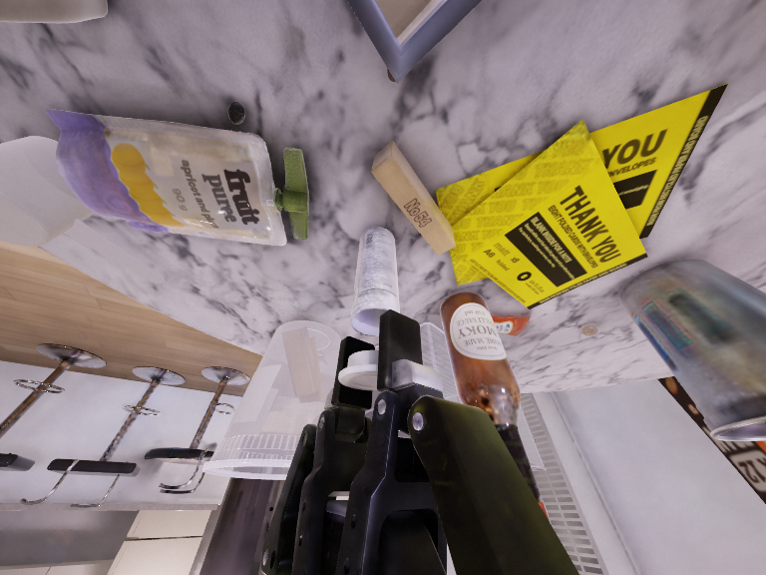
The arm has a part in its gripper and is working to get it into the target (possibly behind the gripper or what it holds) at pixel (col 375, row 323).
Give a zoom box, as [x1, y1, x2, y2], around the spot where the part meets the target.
[310, 290, 440, 420]
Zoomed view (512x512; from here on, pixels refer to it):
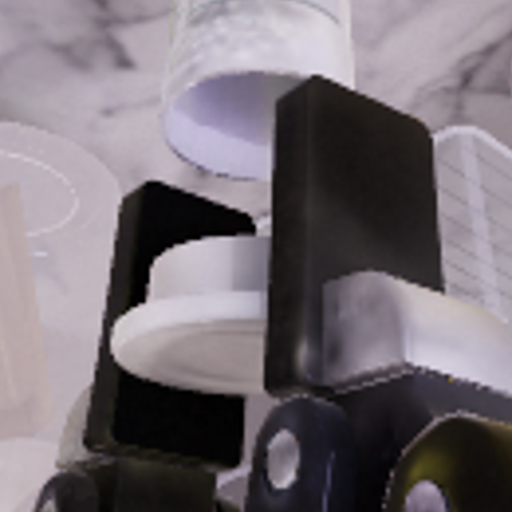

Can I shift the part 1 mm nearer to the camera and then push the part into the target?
Not yet. That move goes the wrong way. Swing the part's back end 6° nearer to the camera, pivoting on its leading end. Move the part 1 mm further from the camera. Then slide it straight in.

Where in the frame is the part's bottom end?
[254, 276]

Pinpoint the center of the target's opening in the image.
[258, 128]

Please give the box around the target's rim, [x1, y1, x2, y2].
[165, 70, 351, 177]

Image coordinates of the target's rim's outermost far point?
[256, 178]

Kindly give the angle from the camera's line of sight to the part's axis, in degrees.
70°

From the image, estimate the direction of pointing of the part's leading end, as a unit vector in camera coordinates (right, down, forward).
[0.01, -0.80, 0.61]

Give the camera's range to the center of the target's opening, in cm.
14.0 cm

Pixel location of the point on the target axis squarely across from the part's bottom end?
[254, 278]

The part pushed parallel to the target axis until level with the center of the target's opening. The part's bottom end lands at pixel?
[258, 126]
